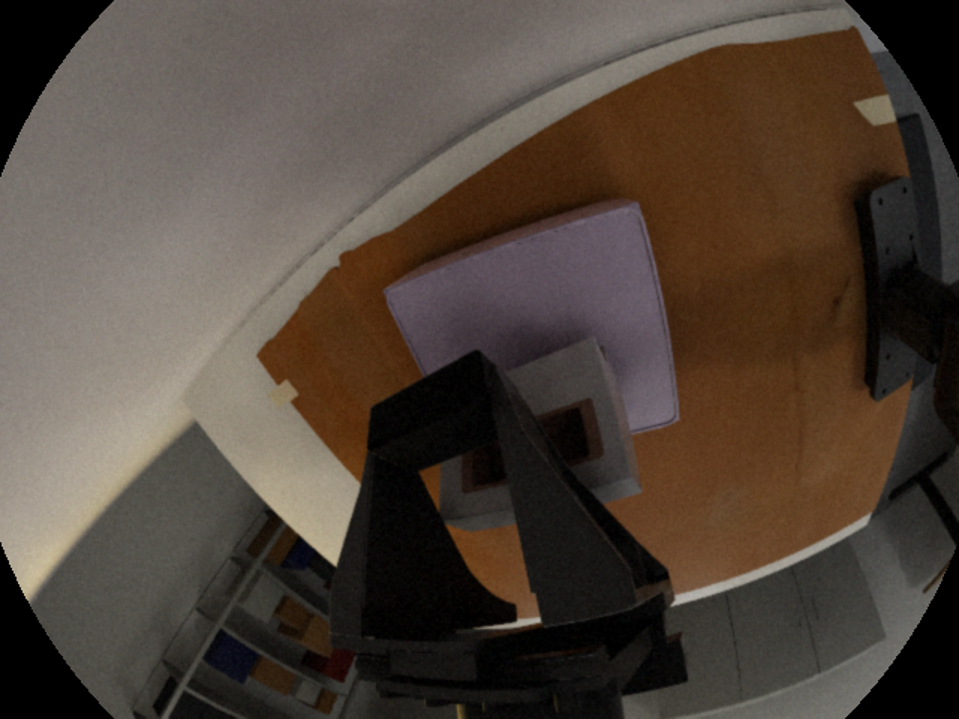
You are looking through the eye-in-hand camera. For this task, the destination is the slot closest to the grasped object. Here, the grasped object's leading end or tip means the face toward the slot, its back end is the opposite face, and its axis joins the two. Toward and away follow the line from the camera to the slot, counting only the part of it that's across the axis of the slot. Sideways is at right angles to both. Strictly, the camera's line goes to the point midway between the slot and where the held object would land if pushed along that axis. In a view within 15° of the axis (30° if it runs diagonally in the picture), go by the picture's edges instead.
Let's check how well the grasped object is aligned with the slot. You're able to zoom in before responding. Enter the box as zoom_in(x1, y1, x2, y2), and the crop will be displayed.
zoom_in(390, 330, 660, 600)
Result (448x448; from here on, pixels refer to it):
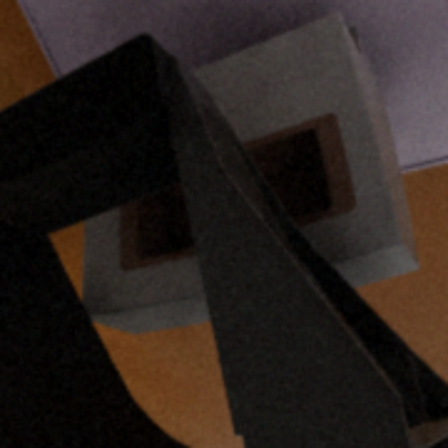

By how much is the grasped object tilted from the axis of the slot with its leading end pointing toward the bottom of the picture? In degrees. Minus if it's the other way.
-1

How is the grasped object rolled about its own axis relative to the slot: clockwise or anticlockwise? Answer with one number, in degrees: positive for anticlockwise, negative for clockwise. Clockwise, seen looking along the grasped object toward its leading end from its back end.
5

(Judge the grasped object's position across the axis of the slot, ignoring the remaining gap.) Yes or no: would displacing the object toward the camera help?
Yes

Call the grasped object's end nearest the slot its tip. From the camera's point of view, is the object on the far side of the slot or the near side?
The far side

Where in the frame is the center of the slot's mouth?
(225, 197)

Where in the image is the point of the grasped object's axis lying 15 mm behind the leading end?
(80, 142)

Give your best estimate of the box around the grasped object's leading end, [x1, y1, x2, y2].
[39, 91, 226, 240]

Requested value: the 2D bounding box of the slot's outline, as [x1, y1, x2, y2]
[136, 126, 332, 260]

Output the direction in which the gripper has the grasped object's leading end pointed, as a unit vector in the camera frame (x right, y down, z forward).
[0.55, 0.53, 0.65]

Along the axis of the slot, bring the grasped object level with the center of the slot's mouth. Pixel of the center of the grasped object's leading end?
(179, 208)
